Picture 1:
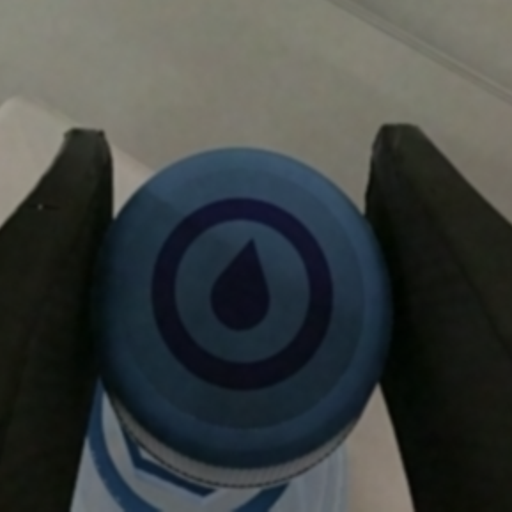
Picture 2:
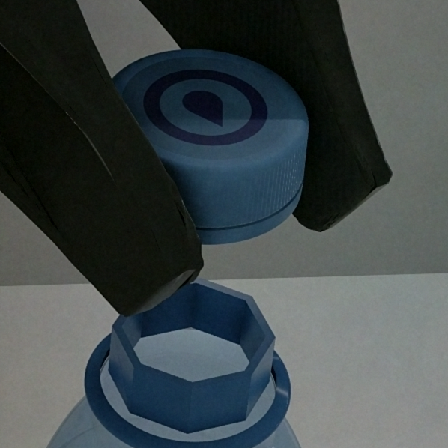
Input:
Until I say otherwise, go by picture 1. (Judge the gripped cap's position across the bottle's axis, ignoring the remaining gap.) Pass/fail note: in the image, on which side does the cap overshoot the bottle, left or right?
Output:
Right
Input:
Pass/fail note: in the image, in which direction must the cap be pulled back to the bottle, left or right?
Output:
Left
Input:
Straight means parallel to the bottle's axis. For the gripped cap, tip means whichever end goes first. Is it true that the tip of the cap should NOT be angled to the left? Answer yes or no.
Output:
no
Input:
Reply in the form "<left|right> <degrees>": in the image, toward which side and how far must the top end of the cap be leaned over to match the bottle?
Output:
right 1.7
